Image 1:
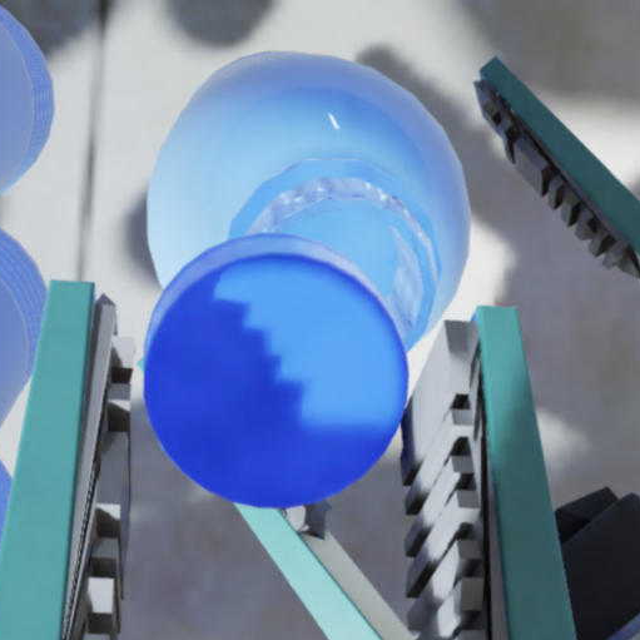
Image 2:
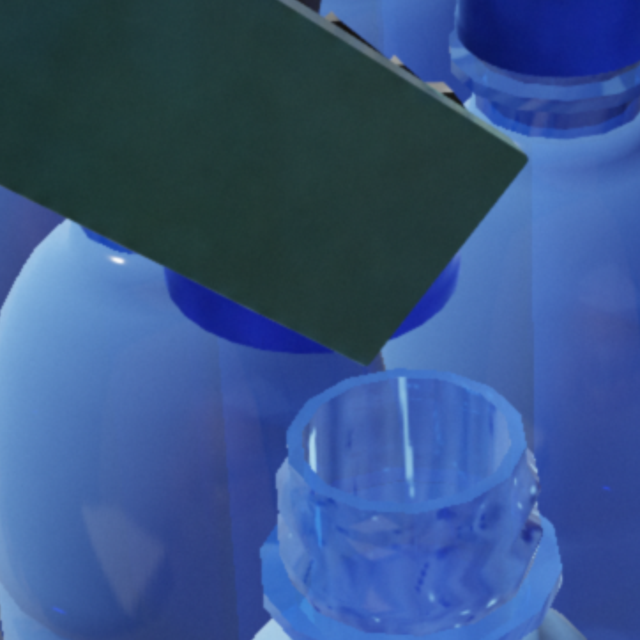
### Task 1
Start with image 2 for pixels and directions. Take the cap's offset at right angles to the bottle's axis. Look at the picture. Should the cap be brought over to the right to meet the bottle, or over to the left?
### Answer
right
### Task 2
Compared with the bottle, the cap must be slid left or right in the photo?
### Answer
Right
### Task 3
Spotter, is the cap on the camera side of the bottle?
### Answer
No
